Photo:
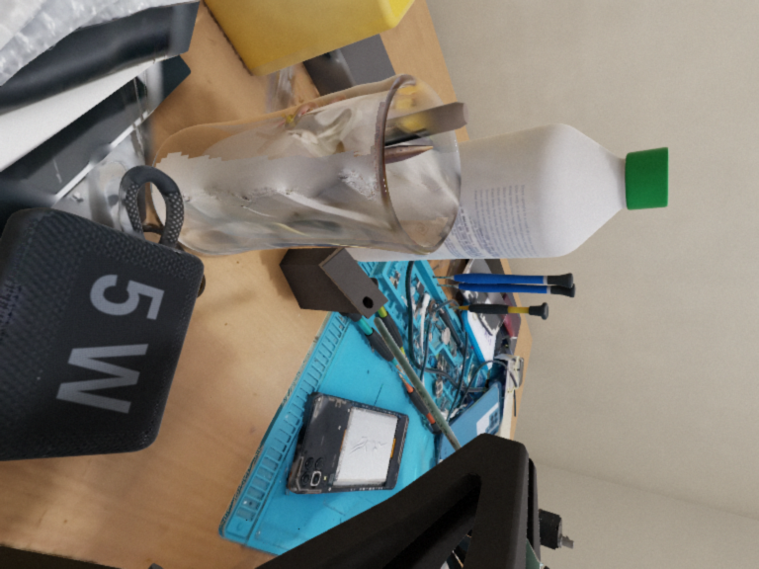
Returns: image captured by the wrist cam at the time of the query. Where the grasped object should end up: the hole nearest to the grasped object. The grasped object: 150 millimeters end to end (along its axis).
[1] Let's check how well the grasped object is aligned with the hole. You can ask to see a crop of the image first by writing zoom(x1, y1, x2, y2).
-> zoom(300, 280, 400, 380)
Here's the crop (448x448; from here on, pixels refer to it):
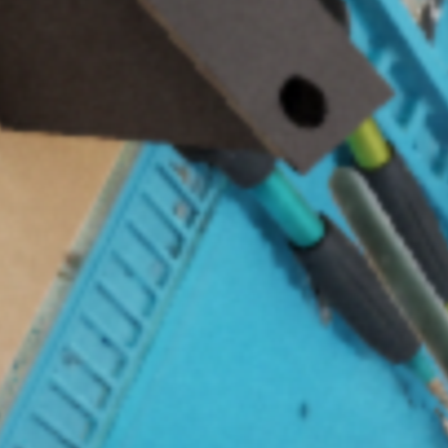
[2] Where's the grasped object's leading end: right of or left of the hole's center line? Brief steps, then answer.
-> Leading end at (342, 180), hole at (303, 103)
Gap along the axis ≈ 29.0 mm
Pushed straight in, it lands at (295, 146)
Its miss has a component of 7.9 px left
Scale that way ≈ 7.14 px/mm
Offset = 7.9 / 7.14 = 1.1 mm
Answer: Left
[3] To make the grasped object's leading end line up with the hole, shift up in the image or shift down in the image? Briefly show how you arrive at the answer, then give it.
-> Leading end at (342, 180), hole at (303, 103)
Gap along the axis ≈ 29.0 mm
Pushed straight in, it lands at (295, 146)
Its miss has a component of 43.5 px down in the image
Scale that way ≈ 7.15 px/mm
Offset = 43.5 / 7.15 = 6.1 mm
Answer: Up
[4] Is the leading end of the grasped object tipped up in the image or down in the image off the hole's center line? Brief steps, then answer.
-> Leading end at (342, 180)
30 mm back along its center line: (411, 290)
If it were straight, that would be at (406, 226)
The difference has a component of 67.0 px down in the image
At about 9.15 px/mm, that's 67.0 / 9.15 = 7.3 mm
Its tail end leans asin(7.3 / 30) = 14° that way, so its leading end points up in the image
Answer: Up
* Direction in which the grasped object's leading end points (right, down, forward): [-0.25, -0.32, 0.91]
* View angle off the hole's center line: 14 degrees
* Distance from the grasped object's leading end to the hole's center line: 6.2 mm
